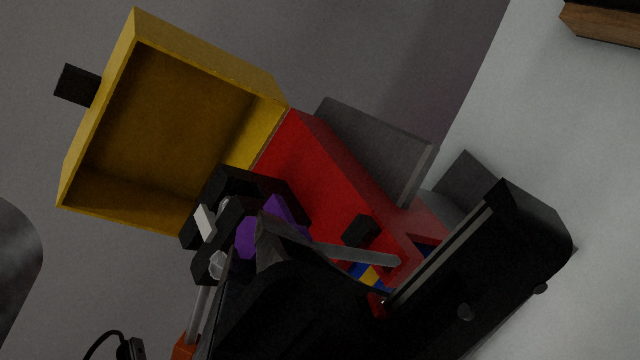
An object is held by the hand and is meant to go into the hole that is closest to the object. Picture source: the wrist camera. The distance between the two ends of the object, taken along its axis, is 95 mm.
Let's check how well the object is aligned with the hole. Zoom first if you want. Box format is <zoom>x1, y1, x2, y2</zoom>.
<zoom>350, 210, 450, 310</zoom>
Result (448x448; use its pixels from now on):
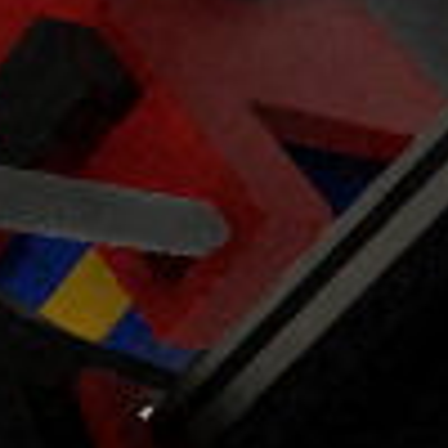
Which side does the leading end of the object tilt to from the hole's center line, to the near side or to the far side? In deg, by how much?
Far side, 1°
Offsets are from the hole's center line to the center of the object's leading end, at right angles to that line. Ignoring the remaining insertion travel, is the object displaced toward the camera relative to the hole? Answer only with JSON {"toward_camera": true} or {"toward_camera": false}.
{"toward_camera": true}
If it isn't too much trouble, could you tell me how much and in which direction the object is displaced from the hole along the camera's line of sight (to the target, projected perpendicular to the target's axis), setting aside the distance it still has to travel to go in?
10.0 mm toward the camera
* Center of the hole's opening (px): [158, 249]
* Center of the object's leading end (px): [222, 232]
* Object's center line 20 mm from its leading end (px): [109, 214]
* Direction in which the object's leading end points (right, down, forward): [0.71, 0.21, 0.68]
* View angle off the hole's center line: 39°
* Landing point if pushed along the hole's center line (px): [229, 234]
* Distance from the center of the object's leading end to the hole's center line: 10.4 mm
